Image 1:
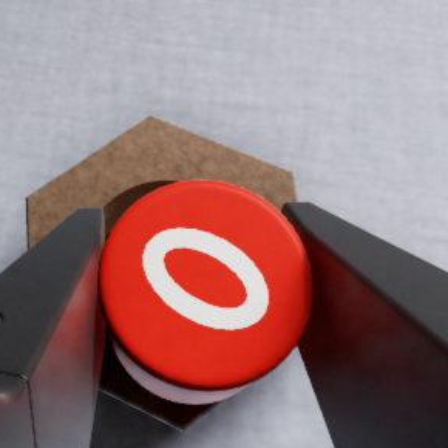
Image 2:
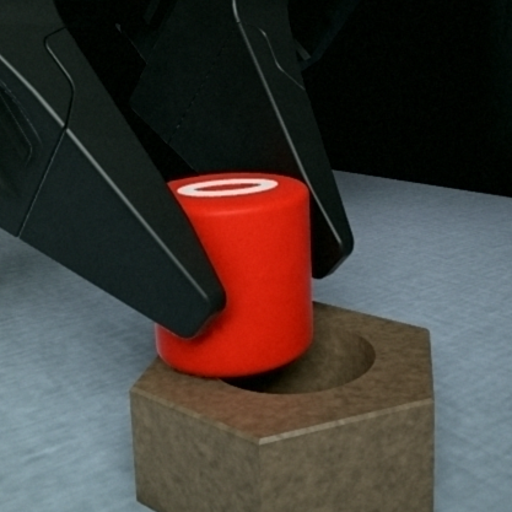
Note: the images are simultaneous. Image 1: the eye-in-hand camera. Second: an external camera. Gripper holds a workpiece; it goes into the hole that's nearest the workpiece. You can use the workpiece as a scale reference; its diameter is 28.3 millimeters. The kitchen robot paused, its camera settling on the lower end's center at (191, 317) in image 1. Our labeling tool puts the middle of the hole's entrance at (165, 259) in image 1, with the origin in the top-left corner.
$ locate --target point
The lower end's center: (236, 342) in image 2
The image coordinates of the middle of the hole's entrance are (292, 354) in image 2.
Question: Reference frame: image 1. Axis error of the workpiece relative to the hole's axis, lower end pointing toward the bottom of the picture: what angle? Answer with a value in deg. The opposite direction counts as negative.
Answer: 1.1

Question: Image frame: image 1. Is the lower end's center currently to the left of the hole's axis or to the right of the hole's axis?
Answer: Right

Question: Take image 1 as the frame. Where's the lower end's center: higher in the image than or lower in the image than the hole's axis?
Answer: Lower

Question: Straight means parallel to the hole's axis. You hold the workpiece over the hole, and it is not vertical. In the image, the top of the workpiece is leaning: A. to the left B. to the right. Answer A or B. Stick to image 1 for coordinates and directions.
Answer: B

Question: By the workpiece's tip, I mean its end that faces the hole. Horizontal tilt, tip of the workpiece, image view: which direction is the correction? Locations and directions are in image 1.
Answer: Right
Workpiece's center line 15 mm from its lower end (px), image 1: (197, 299)
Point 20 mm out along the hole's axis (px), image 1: (164, 227)
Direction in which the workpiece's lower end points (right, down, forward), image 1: [0.04, 0.36, 0.93]
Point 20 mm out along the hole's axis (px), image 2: (289, 246)
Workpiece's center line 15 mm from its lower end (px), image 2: (232, 265)
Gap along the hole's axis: 0.9 mm
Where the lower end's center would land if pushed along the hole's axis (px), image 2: (236, 347)
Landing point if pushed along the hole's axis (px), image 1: (191, 318)
